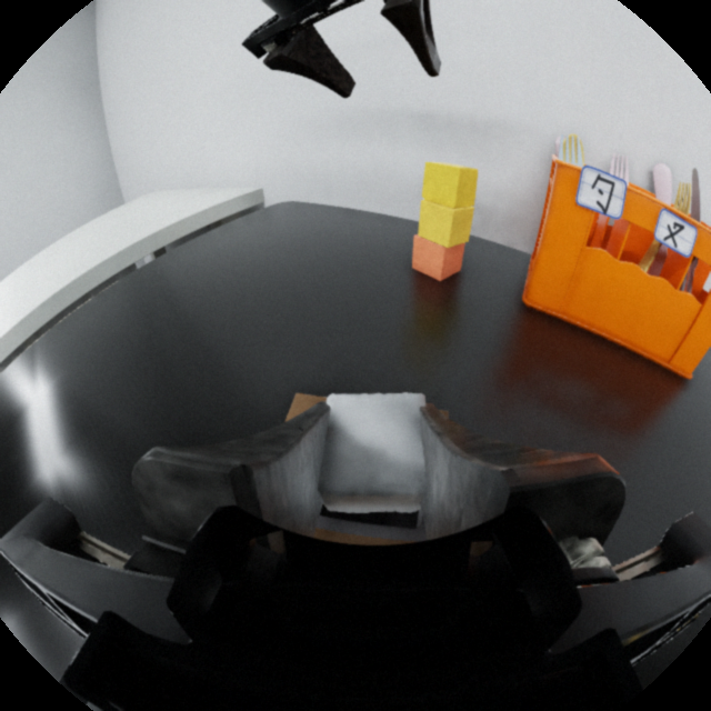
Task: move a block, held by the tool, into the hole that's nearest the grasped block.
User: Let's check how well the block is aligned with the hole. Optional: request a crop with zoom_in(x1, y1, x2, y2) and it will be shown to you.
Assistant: zoom_in(280, 370, 470, 560)
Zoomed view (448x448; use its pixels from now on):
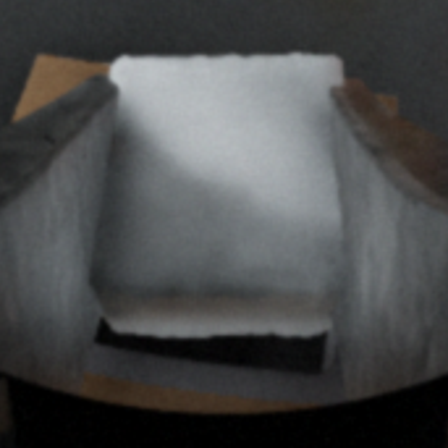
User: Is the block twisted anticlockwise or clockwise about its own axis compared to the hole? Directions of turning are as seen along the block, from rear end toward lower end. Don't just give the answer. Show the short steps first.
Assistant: Across its lower end, its midline runs from (111,231) to (328,233)
Matched to the hole, that would run from (113,217) to (328,246)
So it's rolled about 8° anticlockwise
=> Anticlockwise
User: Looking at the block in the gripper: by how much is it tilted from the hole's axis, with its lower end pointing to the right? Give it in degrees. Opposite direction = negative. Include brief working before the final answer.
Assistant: Lower end at (219,234)
20 mm back along its center line: (220,185)
If it were straight, that would be at (222,171)
The difference has a component of 1.8 px to the left
At about 7.51 px/mm, that's 1.8 / 7.51 = 0.2 mm
Its rear end leans asin(0.2 / 20) = 1° that way, so its lower end points to the right
=> 1
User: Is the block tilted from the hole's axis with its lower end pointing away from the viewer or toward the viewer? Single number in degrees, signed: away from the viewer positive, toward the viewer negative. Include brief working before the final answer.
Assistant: Lower end at (219,234)
20 mm back along its center line: (220,185)
If it were straight, that would be at (222,171)
The difference has a component of 13.4 px toward the viewer
At about 6.45 px/mm, that's 13.4 / 6.45 = 2.1 mm
Its rear end leans asin(2.1 / 20) = 6° that way, so its lower end points away from the viewer
=> 6
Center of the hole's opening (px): (221,244)
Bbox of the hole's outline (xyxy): [69, 126, 350, 378]
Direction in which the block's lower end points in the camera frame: [0.05, 0.65, 0.76]
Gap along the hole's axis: 2.0 mm
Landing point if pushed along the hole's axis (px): (219,239)
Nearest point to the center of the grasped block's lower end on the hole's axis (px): (221,239)
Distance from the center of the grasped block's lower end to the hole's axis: 1.0 mm
